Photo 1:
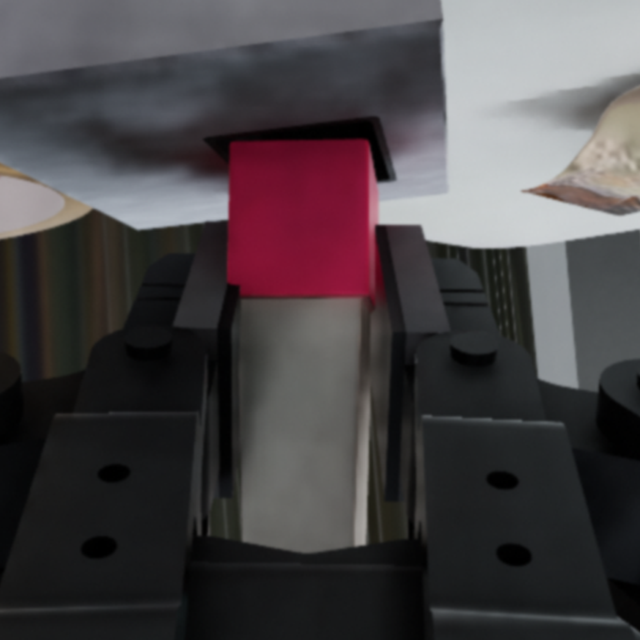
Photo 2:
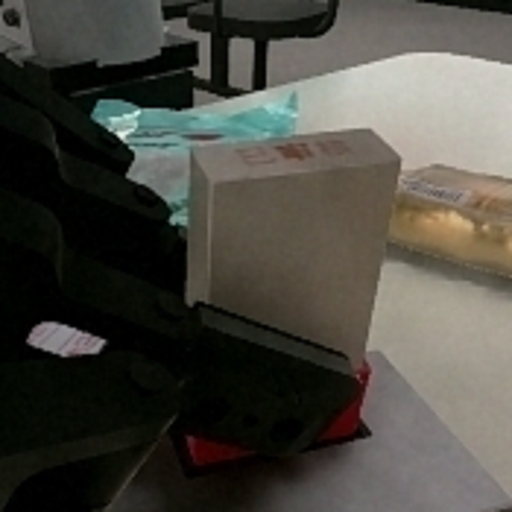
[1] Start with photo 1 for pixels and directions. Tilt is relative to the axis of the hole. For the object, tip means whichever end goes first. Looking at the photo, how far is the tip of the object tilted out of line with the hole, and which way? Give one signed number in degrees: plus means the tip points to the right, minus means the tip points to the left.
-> 6°
